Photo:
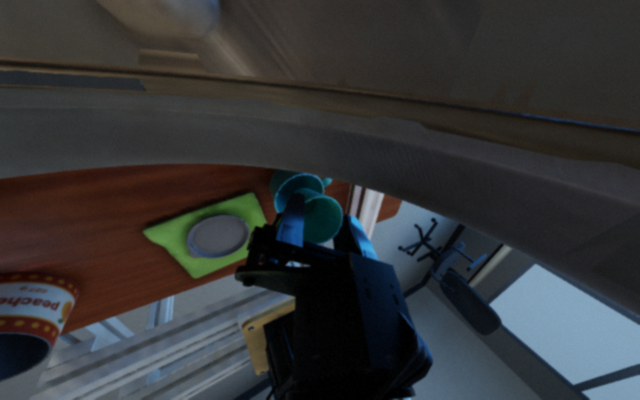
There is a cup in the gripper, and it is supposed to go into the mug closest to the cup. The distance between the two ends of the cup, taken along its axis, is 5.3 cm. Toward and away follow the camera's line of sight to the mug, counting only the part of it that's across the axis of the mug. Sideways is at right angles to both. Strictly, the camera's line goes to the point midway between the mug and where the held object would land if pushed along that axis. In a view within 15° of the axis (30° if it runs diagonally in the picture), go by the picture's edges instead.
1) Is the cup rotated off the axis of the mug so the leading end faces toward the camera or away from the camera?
Away
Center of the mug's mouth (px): (300, 198)
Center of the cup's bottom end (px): (303, 201)
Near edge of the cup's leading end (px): (294, 190)
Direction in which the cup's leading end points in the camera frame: [-0.32, -0.28, 0.90]
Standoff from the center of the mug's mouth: 0.68 cm
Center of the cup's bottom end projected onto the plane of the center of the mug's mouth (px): (300, 198)
